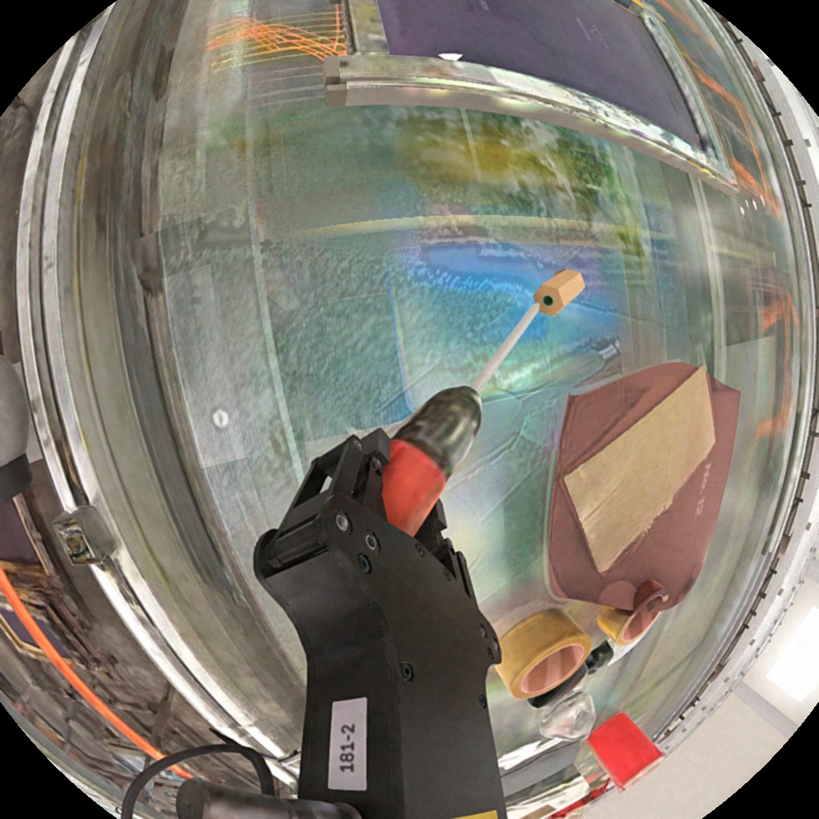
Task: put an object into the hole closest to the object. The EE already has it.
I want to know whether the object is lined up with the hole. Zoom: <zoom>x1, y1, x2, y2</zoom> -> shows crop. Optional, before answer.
<zoom>480, 250, 580, 350</zoom>
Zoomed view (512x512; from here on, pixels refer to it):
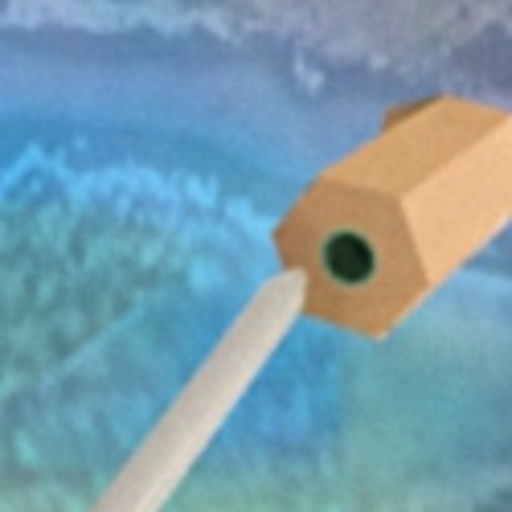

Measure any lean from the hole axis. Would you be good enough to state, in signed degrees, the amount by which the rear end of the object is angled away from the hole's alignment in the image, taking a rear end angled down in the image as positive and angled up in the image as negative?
+12°

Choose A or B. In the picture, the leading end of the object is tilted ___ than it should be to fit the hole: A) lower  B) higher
B

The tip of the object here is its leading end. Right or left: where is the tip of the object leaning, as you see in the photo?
left

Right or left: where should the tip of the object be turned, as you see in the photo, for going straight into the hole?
right

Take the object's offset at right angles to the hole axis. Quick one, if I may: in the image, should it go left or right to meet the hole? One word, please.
right

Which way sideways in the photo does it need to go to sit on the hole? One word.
right

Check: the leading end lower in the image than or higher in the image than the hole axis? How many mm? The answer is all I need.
lower, 3.5 mm

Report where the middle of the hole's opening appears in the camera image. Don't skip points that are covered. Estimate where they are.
[348, 258]

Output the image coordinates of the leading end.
[299, 273]

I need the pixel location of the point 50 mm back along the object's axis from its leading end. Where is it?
[143, 489]

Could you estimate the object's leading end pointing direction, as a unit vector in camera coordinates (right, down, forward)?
[0.59, -0.68, 0.45]

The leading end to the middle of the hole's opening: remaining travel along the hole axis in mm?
2.4 mm

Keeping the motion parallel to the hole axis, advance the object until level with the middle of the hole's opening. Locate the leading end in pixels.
[306, 268]

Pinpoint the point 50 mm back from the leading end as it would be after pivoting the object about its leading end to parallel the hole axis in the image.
[124, 402]
